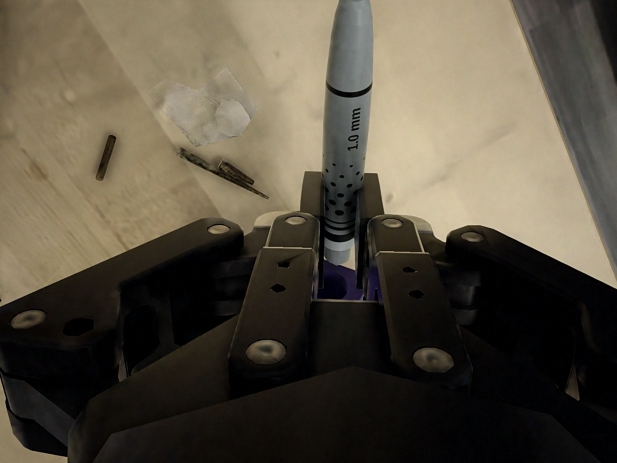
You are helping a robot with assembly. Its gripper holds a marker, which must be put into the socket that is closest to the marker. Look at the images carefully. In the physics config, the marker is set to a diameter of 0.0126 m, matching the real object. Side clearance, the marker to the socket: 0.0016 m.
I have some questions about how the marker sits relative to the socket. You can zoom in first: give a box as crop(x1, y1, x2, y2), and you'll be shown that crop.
crop(230, 140, 400, 310)
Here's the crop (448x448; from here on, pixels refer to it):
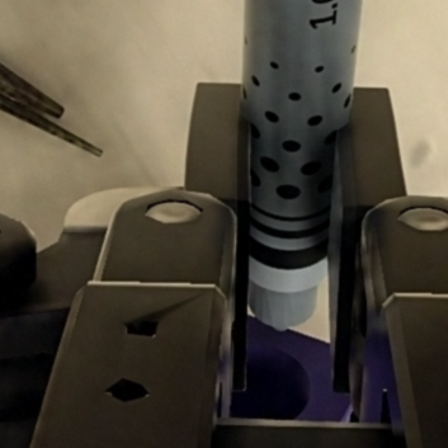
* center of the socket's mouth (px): [251, 386]
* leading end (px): [280, 326]
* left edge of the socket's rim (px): [193, 382]
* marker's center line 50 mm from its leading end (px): [297, 71]
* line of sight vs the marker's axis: 34°
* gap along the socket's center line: 2.3 mm
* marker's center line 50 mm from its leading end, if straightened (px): [300, 18]
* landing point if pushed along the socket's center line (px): [279, 338]
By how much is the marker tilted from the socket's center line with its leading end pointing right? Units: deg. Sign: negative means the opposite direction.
0
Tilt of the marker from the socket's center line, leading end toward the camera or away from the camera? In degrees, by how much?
away, 11°
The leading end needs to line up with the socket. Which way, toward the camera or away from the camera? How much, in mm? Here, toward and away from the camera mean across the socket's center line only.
toward, 9.3 mm
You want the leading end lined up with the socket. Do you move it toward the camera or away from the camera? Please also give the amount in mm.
toward, 9.3 mm
